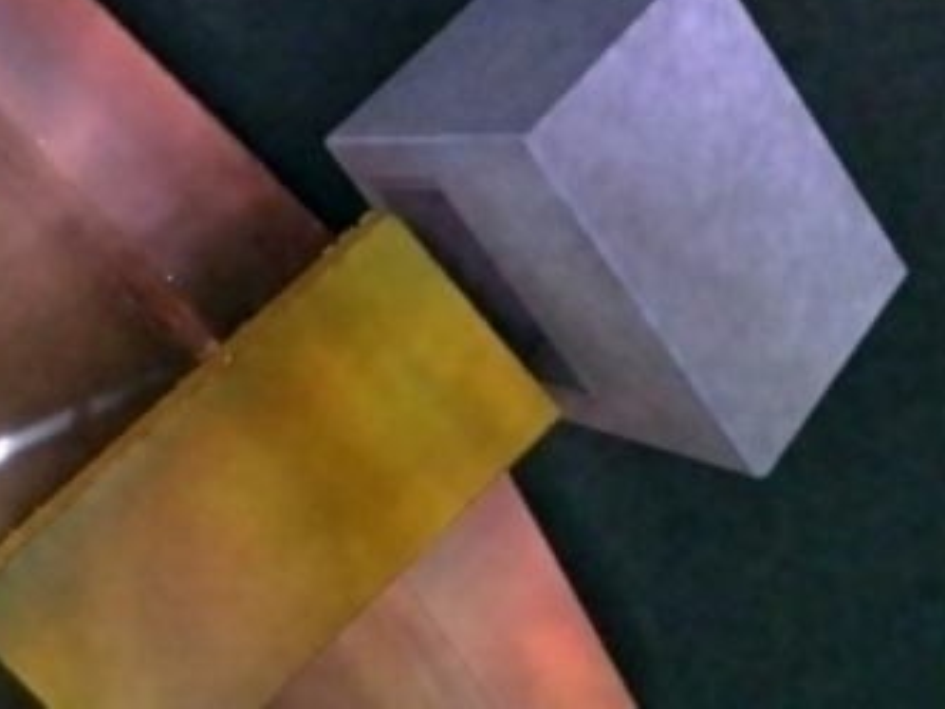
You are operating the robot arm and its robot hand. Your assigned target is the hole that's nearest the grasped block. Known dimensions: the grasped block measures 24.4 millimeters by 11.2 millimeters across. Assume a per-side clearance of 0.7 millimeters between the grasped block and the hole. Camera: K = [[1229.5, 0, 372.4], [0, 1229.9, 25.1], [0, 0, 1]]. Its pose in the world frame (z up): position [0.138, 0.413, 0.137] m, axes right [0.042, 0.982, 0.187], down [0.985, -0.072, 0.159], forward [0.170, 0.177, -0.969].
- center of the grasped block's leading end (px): [463, 306]
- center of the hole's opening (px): [478, 288]
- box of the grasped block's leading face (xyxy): [371, 208, 564, 414]
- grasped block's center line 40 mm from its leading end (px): [135, 613]
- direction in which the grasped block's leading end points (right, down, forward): [0.75, -0.63, 0.21]
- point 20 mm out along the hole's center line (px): [340, 441]
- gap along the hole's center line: 3.3 mm
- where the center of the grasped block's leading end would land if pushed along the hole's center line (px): [485, 283]

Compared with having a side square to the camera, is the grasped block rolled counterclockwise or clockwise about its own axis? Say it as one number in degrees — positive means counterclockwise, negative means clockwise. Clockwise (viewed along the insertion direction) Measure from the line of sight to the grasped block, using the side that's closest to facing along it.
-14

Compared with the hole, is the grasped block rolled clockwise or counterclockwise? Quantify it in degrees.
counterclockwise, 13°

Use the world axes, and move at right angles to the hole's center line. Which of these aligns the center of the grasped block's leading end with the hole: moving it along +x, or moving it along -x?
+x

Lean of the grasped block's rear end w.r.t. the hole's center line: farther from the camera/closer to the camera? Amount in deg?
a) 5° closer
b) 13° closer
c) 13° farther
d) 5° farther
c

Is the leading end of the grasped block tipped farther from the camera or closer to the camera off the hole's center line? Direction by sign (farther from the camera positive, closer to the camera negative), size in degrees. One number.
-13

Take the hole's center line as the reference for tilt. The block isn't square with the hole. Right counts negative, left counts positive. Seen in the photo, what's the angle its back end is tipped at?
5°

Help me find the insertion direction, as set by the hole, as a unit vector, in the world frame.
[-0.49, 0.78, -0.39]

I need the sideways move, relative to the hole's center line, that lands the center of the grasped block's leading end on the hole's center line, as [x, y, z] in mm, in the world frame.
[1.3, -0.1, -1.9]

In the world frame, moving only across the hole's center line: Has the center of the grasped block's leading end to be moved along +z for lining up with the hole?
no

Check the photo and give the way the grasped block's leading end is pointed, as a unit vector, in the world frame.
[-0.55, 0.81, -0.17]

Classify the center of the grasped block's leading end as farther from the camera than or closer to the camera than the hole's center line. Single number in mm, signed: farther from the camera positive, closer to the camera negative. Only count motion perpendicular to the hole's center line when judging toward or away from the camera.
-2.3

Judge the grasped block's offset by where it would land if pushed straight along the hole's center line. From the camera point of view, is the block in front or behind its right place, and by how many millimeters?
In front, 2.3 mm
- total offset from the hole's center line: 2.3 mm
